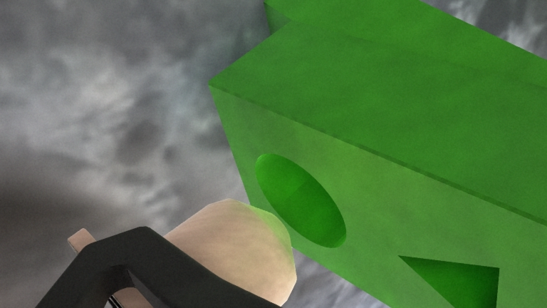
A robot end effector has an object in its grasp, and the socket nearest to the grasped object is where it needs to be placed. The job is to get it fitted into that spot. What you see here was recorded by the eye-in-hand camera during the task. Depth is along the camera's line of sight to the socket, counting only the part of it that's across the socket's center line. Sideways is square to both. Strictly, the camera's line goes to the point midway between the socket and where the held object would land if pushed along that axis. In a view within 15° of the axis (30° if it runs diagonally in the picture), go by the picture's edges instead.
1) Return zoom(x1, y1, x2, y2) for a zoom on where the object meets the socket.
zoom(190, 68, 430, 308)
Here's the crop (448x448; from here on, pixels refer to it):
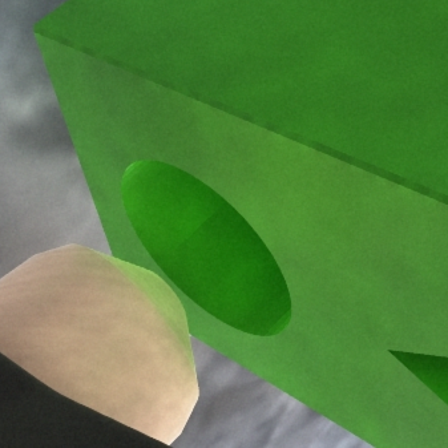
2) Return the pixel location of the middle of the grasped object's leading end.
(162, 296)
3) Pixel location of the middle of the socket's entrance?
(202, 250)
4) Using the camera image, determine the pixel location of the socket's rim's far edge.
(171, 280)
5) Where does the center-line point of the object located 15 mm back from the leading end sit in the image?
(80, 365)
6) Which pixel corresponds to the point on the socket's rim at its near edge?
(240, 213)
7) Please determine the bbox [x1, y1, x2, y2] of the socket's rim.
[121, 159, 291, 335]
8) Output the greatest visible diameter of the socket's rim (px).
225 px
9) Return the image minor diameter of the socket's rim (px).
95 px
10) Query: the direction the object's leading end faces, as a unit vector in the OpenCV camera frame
[0.73, -0.56, 0.40]
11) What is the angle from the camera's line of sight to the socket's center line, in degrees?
65°
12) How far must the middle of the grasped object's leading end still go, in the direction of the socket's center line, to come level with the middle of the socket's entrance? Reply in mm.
10.9 mm
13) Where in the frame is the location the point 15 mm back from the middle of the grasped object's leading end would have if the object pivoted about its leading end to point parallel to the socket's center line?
(85, 370)
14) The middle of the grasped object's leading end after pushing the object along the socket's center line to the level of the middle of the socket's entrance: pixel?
(214, 246)
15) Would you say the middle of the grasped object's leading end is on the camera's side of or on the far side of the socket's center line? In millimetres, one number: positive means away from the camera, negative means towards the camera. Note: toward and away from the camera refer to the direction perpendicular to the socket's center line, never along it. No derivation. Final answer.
-3.8
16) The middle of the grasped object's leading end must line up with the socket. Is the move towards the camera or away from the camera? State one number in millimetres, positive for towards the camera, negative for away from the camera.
-3.8
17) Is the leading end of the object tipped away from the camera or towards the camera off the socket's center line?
Towards
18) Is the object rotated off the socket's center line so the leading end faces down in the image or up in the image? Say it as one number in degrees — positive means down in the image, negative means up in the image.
4
